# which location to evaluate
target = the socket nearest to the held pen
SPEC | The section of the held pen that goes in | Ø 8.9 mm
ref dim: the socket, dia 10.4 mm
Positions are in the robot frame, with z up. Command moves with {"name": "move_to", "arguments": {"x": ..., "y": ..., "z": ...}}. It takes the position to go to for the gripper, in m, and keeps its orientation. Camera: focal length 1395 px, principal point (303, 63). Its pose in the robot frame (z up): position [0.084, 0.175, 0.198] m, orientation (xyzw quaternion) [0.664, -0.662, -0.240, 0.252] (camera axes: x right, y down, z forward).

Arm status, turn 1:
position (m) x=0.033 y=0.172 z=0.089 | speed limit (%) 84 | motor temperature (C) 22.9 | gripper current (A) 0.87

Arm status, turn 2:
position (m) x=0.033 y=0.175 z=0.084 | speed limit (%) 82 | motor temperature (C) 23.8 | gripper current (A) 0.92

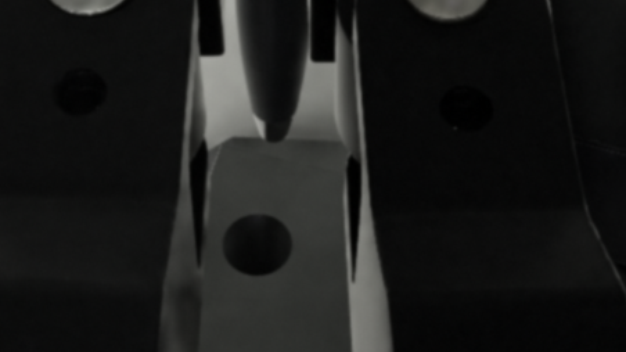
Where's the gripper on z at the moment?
0.084
